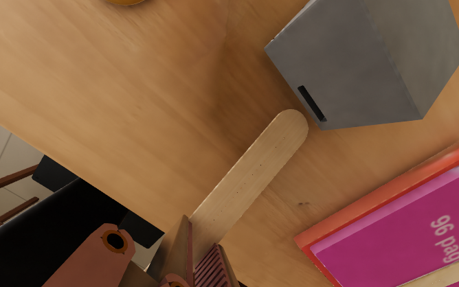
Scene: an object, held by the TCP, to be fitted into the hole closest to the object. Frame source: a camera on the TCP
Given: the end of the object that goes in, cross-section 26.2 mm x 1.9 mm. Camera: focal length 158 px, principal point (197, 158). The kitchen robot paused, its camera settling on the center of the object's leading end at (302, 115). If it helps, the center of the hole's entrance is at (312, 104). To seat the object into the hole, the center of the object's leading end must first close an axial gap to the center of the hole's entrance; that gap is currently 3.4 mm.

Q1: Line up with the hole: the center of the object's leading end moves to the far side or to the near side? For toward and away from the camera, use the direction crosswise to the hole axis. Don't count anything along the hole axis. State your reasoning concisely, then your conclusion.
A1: Leading end at (302, 115), hole at (312, 104)
Gap along the axis ≈ 3.4 mm
Pushed straight in, it lands at (305, 111)
Its miss has a component of 9.6 px to the far side
Scale that way ≈ 1.27 px/mm
Offset = 9.6 / 1.27 = 7.6 mm
Answer: near side

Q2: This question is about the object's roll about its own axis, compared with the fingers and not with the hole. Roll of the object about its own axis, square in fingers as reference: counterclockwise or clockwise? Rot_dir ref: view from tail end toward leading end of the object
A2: clockwise

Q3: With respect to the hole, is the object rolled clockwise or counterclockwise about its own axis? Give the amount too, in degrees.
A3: counterclockwise, 3°

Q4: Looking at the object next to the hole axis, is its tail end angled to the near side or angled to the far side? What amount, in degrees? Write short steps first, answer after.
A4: Leading end at (302, 115)
50 mm back along its center line: (253, 172)
If it were straight, that would be at (255, 171)
The difference has a component of 2.5 px to the far side
At about 0.49 px/mm, that's 2.5 / 0.49 = 5.1 mm
Its tail end leans asin(5.1 / 50) = 6° that way, so its leading end points to the near side
Answer: far side, 6°
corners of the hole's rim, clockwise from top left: (296, 87), (303, 84), (327, 121), (320, 122)
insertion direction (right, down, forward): [0.67, -0.73, 0.14]
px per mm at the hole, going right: 1.8
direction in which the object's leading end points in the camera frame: [0.66, -0.75, 0.04]
